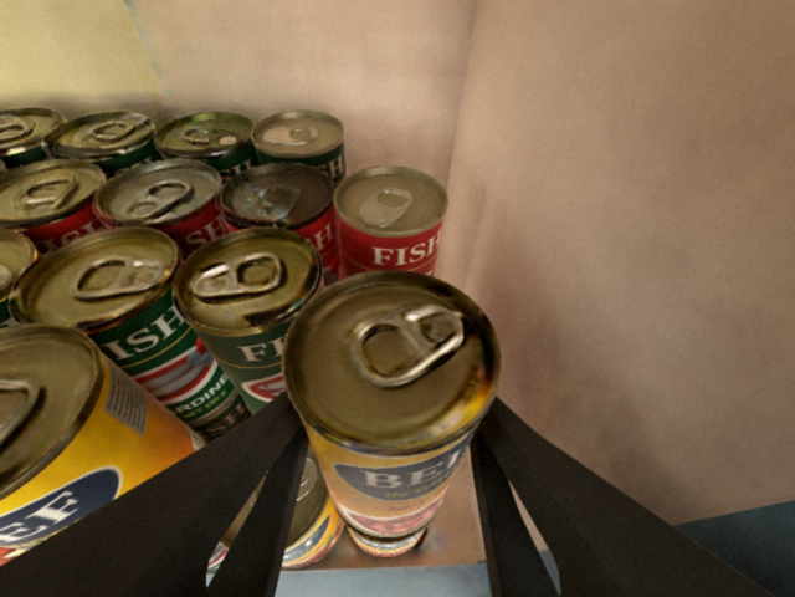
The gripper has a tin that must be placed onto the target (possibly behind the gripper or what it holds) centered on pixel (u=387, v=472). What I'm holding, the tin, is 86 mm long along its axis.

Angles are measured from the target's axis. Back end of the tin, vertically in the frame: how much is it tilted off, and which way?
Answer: 3.2°, up

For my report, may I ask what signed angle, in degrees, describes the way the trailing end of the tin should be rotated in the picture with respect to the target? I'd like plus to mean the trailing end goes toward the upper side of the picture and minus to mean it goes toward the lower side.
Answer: -3.2°

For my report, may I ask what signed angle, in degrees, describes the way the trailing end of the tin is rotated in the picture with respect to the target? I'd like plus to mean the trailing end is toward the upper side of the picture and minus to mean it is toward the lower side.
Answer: +3.2°
